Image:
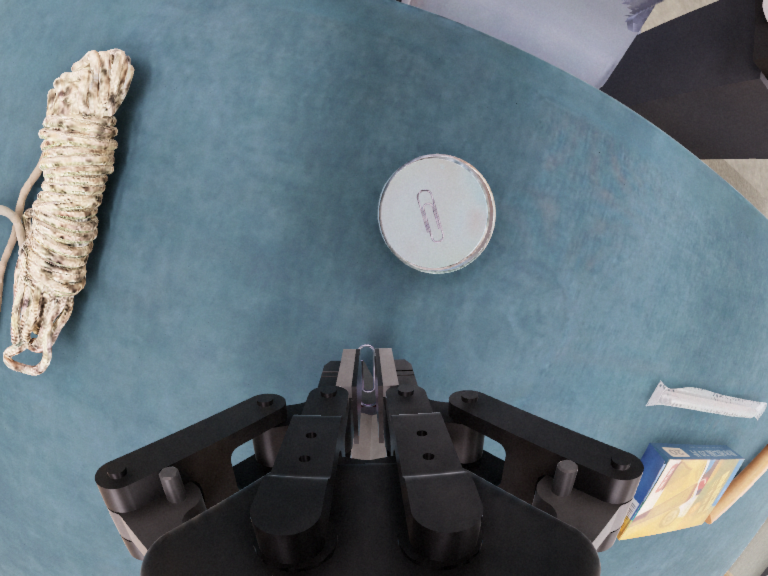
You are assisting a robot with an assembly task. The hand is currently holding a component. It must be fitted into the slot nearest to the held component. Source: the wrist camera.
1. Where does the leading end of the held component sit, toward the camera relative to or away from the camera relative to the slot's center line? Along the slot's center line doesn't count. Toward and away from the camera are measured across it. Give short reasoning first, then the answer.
Leading end at (369, 407), slot at (370, 405)
Gap along the axis ≈ 0.1 mm
Pushed straight in, it lands at (369, 407)
Its miss has a component of 1.8 px toward the camera
Scale that way ≈ 1.14 px/mm
Offset = 1.8 / 1.14 = 1.6 mm
Answer: Toward
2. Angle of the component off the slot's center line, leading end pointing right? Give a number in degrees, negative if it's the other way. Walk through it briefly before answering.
Leading end at (369, 407)
20 mm back along its center line: (367, 364)
If it were straight, that would be at (371, 364)
The difference has a component of 3.5 px left
At about 2.45 px/mm, that's 3.5 / 2.45 = 1.4 mm
Its tail end leans asin(1.4 / 20) = 4° that way, so its leading end points right
Answer: 4
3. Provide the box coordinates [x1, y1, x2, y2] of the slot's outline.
[358, 404, 382, 406]
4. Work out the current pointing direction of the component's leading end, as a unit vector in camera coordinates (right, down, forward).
[0.02, 0.98, 0.20]
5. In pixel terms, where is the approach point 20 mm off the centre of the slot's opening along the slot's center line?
(372, 363)
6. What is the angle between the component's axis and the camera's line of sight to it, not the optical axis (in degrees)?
61°
